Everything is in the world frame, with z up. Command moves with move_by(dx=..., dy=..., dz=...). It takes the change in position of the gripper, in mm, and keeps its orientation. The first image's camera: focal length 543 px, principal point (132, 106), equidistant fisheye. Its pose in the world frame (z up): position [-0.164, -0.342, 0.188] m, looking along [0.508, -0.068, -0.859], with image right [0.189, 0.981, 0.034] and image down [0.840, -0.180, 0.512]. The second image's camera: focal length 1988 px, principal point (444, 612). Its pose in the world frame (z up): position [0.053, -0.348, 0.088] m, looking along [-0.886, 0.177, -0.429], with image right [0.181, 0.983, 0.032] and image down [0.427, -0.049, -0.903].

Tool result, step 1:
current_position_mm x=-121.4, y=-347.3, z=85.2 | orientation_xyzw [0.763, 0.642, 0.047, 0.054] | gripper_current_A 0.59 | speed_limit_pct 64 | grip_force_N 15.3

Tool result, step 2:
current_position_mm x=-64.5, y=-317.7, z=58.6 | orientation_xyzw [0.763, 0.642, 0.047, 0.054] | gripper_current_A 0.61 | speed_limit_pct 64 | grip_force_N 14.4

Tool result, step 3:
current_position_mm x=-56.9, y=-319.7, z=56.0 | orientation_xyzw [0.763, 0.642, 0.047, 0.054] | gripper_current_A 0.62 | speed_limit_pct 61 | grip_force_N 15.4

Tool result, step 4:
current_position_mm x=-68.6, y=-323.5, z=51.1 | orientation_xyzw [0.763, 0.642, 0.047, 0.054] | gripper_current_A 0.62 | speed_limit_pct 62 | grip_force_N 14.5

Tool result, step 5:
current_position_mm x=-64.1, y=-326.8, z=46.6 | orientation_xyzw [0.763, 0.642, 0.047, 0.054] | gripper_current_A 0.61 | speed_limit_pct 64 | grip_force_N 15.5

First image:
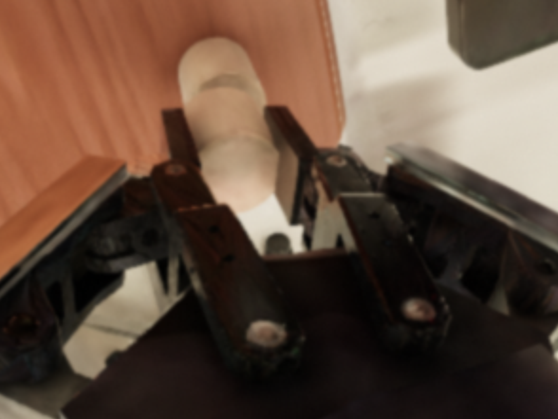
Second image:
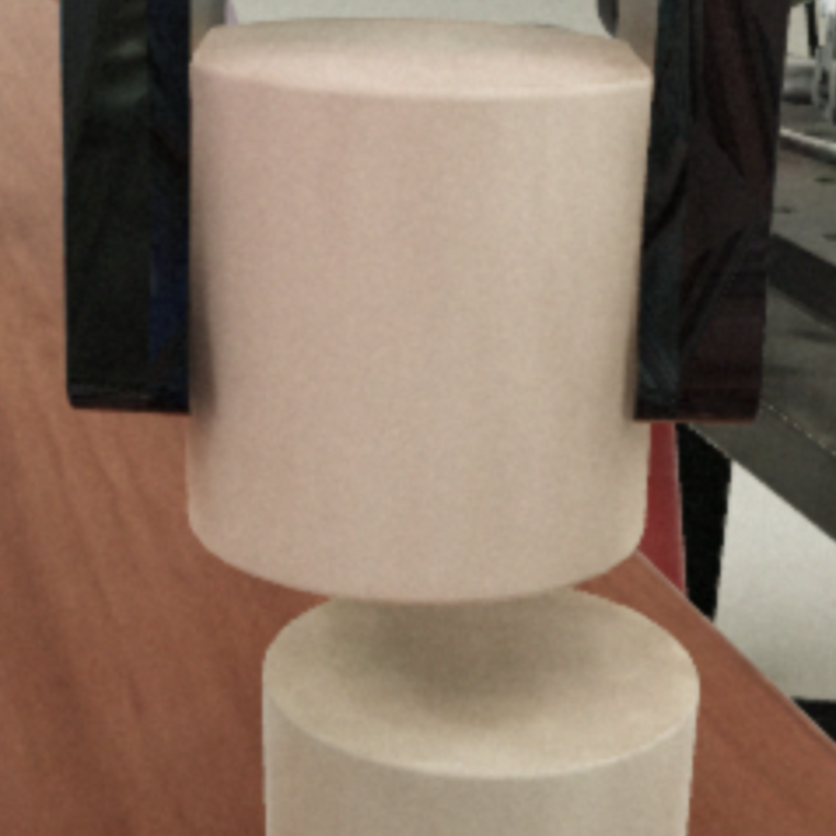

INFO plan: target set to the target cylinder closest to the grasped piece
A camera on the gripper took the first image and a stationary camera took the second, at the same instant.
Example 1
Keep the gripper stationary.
move_by(dx=0.0, dy=0.0, dz=0.0)
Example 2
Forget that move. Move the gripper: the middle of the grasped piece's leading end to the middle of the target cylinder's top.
move_by(dx=1.0, dy=4.4, dz=-10.0)
